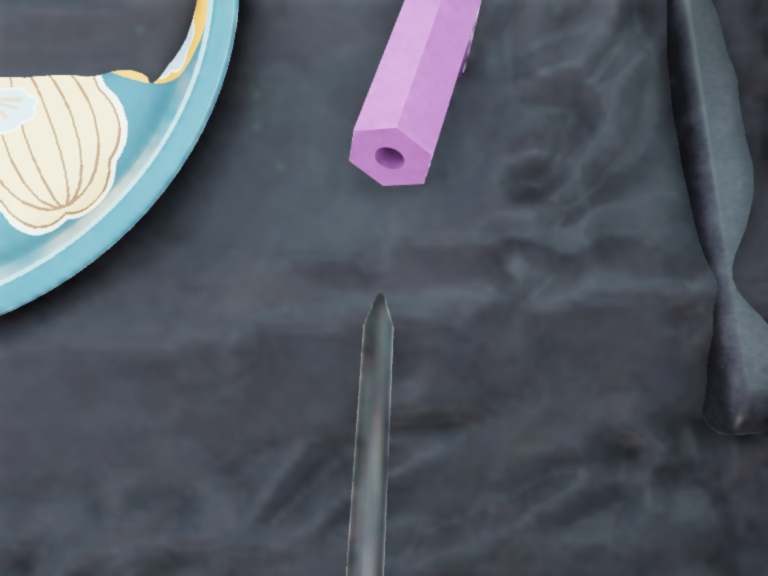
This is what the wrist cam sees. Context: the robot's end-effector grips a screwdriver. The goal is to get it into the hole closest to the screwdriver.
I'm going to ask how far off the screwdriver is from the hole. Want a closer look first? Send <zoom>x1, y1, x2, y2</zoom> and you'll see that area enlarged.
<zoom>120, 10, 560, 450</zoom>
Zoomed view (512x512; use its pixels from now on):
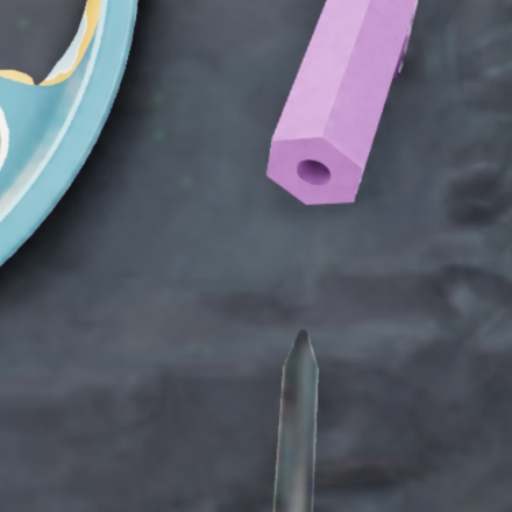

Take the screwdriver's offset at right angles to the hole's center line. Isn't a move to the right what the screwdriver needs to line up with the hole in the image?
No

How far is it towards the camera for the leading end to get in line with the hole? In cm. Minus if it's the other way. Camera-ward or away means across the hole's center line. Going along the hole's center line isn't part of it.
0.24

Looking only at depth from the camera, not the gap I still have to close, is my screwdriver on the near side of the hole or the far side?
It's on the far side.

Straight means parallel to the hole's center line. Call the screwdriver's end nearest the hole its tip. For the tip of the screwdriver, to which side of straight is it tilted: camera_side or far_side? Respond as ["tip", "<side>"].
["tip", "far_side"]

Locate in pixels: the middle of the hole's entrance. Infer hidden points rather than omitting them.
[313, 172]

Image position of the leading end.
[302, 332]

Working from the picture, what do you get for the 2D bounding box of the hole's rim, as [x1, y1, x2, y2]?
[296, 159, 331, 185]

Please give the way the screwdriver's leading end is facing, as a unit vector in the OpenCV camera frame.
[0.04, -0.80, 0.61]

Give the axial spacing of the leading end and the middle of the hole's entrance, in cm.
2.89 cm

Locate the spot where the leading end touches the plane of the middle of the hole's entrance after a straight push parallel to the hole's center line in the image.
[346, 193]

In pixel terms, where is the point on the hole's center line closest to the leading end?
[264, 311]
